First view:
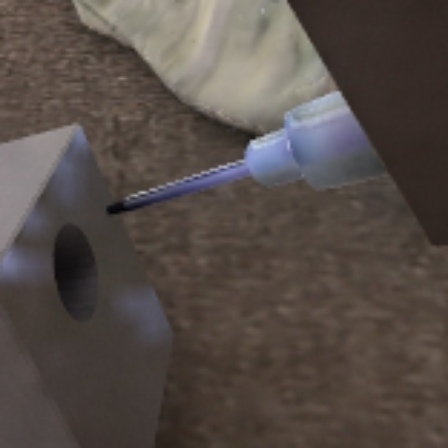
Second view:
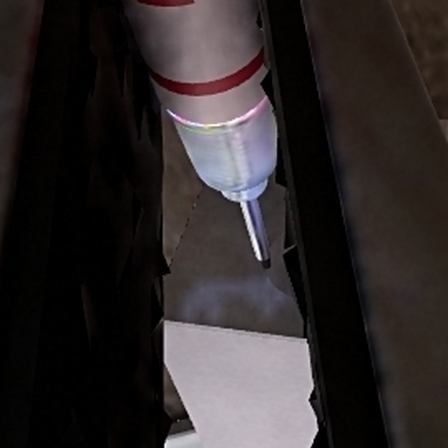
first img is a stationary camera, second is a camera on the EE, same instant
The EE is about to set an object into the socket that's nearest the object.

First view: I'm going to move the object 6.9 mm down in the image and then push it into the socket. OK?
No. Swing the object's back end 6 degrees down in the image and 8 degrees away from the camera, pivoting on its leading end. Then make that move, and push it straight in.
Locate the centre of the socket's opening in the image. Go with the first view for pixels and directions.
[77, 271]
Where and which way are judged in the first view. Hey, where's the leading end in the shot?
[106, 211]
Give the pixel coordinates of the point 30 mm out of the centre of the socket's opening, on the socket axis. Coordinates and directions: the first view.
[337, 237]
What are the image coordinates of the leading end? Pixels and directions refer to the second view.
[266, 266]
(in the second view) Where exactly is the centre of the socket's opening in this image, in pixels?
[310, 259]
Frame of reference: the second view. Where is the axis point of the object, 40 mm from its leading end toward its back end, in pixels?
[207, 49]
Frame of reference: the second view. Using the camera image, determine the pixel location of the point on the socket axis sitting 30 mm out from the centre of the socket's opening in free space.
[280, 90]
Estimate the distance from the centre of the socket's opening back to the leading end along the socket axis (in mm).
5.4 mm
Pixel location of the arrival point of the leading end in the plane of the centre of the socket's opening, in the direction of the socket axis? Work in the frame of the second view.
[272, 291]
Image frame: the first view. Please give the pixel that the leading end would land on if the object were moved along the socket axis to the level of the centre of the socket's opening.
[68, 218]
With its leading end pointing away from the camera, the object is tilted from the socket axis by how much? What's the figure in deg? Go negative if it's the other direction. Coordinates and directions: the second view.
10
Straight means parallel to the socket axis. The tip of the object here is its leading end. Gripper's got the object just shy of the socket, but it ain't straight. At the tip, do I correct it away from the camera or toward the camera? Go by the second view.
Toward
